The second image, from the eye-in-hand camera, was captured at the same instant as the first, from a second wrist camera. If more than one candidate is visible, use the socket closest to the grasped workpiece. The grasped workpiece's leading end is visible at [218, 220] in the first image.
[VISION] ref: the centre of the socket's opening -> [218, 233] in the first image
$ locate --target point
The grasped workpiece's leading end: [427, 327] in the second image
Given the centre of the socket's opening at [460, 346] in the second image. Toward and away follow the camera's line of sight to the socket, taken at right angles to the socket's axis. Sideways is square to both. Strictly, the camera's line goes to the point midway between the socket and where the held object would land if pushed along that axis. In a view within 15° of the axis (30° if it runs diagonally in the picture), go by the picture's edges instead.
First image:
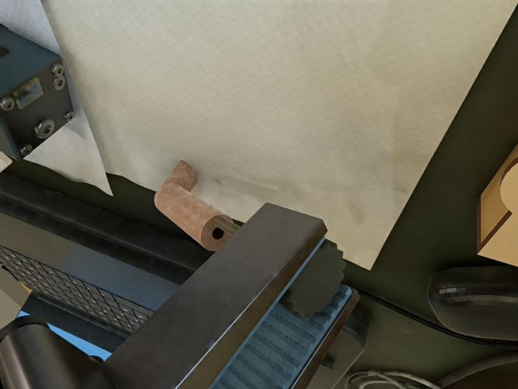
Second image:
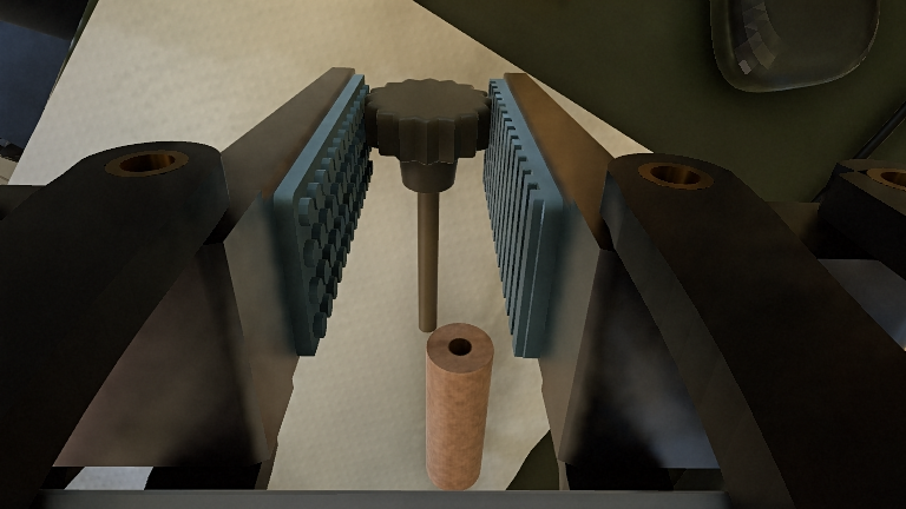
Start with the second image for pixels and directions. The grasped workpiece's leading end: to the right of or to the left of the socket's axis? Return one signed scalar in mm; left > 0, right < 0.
8.5

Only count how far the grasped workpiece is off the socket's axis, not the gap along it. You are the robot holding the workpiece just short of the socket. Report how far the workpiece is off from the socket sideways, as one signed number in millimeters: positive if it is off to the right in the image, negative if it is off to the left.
-8.5 mm

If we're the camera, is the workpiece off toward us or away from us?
away from us

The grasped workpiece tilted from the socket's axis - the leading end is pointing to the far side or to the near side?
Near side

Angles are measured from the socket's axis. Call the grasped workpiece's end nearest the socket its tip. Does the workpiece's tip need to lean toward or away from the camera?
It needs to lean away from the camera.
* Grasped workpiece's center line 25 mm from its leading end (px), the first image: [252, 241]
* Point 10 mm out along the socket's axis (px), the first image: [229, 241]
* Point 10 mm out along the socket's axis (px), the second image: [461, 319]
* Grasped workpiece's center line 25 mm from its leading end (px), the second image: [428, 247]
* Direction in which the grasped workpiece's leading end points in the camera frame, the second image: [-0.03, 0.81, 0.59]
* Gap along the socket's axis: 4.8 mm
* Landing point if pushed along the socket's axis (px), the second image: [427, 340]
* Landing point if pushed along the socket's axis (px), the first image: [212, 217]

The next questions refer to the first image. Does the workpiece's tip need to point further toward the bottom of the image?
No

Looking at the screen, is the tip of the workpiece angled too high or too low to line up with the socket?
Too low
